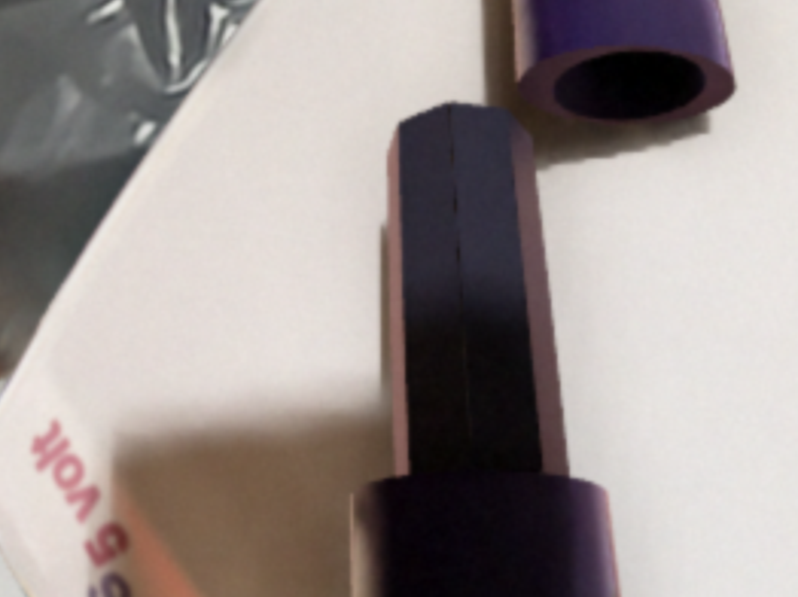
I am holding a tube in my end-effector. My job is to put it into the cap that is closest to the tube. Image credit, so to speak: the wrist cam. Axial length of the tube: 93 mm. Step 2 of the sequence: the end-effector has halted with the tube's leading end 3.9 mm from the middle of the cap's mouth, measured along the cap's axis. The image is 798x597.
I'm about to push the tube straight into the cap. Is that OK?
Not yet. Tilt the tube's rear end 2° left and 12° away from the camera, pivoting on its leading end. Shift the tube 16 mm right and 2 mm towards the camera. Then push it straight in.

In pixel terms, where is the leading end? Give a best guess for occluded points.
[459, 146]

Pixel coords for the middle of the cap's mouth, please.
[629, 87]

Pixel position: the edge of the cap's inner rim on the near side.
[633, 48]

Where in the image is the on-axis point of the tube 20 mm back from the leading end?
[471, 339]

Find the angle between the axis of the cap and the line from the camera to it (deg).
63

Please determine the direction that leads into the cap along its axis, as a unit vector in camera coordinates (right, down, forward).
[-0.05, -0.97, 0.23]

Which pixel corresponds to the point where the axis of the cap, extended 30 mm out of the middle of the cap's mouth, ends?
[660, 408]

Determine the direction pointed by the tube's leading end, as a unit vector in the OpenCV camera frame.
[-0.07, -0.90, 0.43]

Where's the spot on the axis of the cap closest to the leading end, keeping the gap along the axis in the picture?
[633, 124]

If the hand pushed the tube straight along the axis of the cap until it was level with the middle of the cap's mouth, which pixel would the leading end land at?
[457, 109]
